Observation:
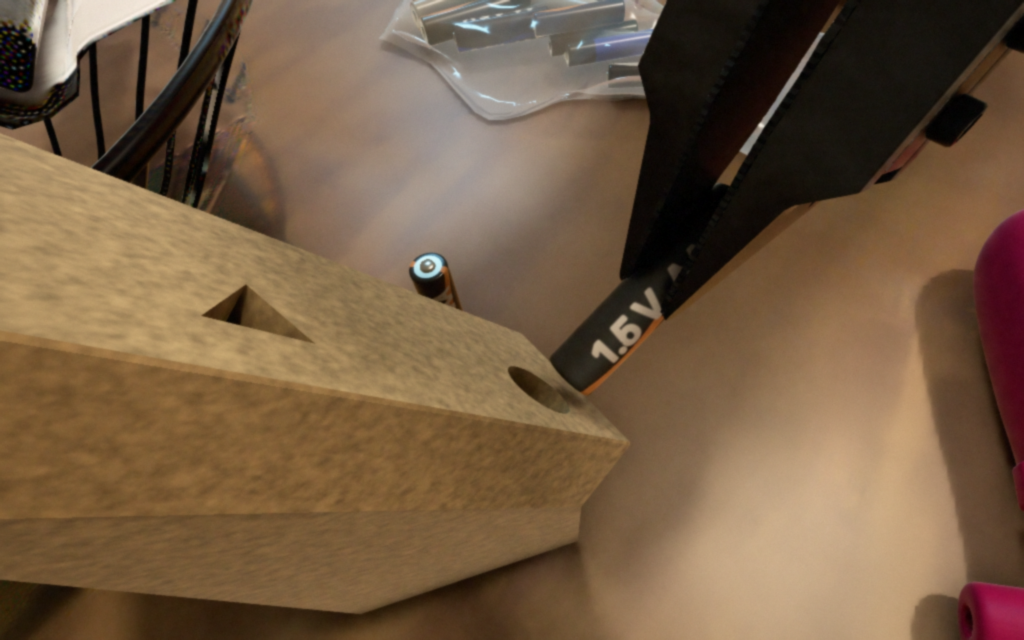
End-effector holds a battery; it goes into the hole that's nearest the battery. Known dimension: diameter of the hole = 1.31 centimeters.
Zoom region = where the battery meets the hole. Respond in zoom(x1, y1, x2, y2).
zoom(420, 180, 690, 450)
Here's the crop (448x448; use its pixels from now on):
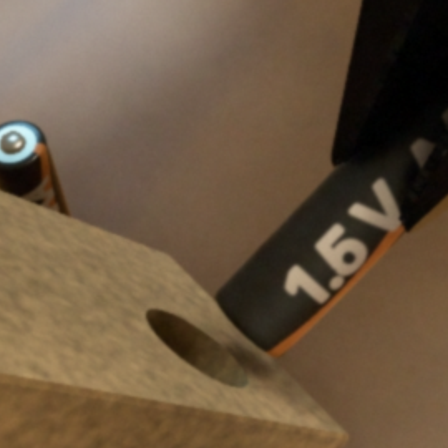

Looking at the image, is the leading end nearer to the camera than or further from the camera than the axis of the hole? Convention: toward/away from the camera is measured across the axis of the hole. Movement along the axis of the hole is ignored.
further

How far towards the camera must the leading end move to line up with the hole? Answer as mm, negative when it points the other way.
+7

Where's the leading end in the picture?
(243, 329)

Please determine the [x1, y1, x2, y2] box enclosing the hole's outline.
[145, 309, 248, 387]

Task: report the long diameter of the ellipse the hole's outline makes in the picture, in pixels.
124

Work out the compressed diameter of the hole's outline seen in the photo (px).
35

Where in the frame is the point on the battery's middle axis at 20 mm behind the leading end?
(369, 200)

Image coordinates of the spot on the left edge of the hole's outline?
(147, 310)

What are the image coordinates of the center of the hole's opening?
(197, 347)

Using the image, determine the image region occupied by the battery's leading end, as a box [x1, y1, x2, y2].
[210, 297, 277, 362]

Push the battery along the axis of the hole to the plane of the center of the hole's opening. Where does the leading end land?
(229, 349)

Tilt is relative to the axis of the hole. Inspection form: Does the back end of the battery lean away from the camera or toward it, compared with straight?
The back end leans 4° away from the camera.

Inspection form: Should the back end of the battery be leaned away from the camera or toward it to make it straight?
The back end should be leaned 4° toward the camera.

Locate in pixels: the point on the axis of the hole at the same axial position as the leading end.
(212, 325)

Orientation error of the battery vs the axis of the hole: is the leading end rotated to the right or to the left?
left

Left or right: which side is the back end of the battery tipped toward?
Right

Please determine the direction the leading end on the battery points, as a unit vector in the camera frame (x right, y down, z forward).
[-0.67, 0.72, 0.16]

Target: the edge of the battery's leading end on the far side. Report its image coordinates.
(247, 322)
